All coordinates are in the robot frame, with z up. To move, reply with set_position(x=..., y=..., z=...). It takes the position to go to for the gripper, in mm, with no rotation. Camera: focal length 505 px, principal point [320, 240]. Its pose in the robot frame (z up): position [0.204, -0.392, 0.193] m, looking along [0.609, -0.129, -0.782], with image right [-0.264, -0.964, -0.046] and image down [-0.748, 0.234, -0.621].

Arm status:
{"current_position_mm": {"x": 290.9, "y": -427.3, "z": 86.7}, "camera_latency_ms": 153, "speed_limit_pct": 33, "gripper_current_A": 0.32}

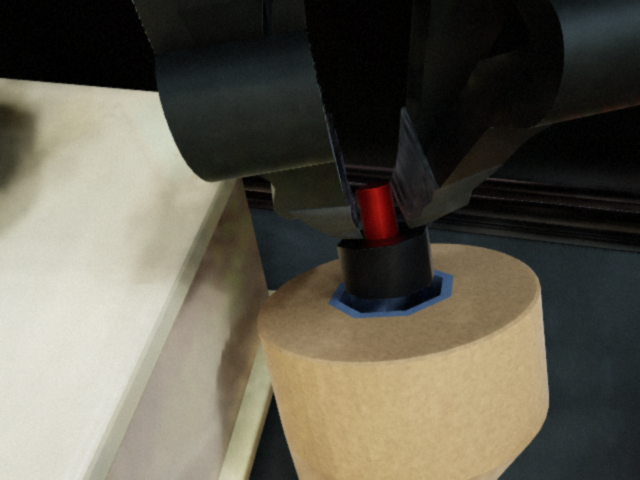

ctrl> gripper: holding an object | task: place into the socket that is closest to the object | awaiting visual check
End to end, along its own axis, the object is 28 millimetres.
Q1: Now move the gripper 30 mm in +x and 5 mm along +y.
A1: set_position(x=320.9, y=-422.3, z=86.7)
